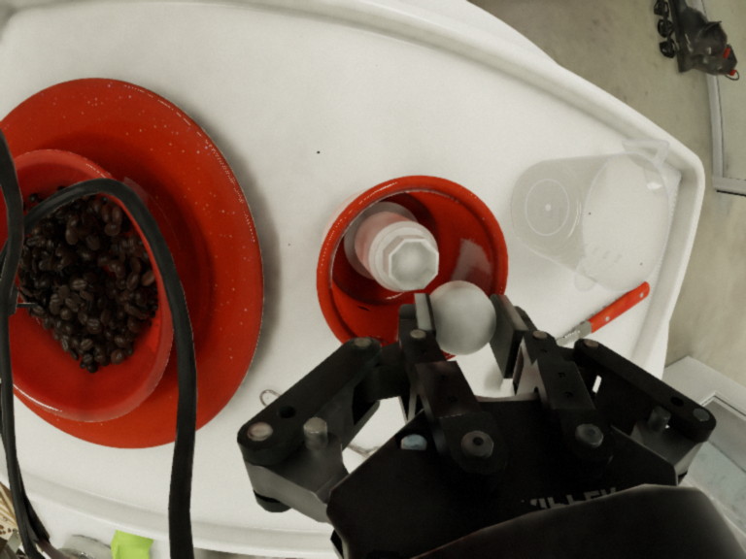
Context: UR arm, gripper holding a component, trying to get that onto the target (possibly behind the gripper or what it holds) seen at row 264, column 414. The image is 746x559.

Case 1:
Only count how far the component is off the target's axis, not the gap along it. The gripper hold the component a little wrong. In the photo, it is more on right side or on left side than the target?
Right side

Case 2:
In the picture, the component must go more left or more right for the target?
More left

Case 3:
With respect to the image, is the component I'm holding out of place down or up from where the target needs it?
down

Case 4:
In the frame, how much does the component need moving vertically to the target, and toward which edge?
20.3 mm, toward the top edge

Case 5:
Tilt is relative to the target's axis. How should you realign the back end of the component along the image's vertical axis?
Tilt it down

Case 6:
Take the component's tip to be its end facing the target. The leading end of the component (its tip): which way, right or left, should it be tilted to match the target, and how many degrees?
Left, 14°
